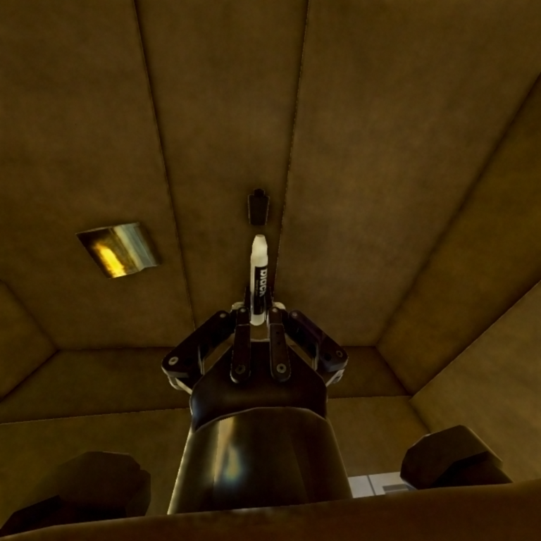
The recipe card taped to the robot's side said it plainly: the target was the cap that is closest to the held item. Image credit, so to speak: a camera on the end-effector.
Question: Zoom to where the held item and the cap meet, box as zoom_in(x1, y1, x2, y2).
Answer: zoom_in(200, 200, 300, 300)
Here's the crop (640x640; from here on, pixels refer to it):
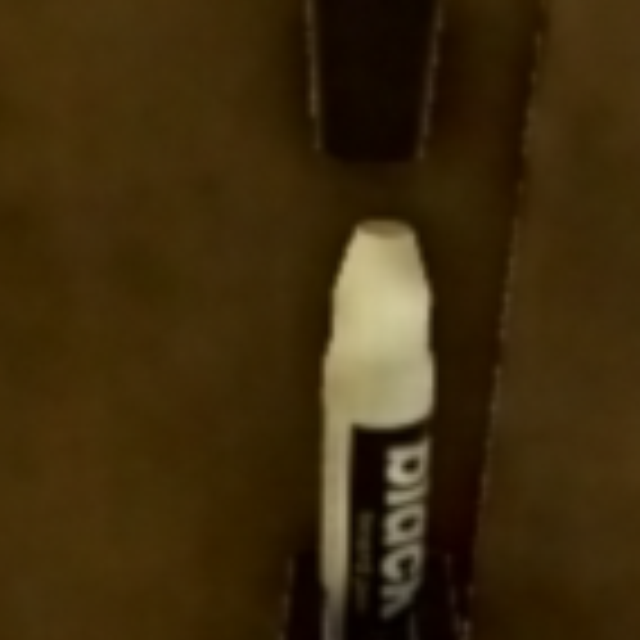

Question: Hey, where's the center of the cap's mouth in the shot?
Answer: [369, 149]

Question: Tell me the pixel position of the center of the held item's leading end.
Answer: [384, 229]

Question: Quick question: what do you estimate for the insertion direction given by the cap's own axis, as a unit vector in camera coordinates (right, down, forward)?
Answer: [0.08, -0.88, -0.48]

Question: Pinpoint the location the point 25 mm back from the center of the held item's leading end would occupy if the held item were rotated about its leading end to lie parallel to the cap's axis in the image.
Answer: [377, 382]

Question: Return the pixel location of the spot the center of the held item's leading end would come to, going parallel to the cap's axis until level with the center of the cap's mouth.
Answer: [388, 150]
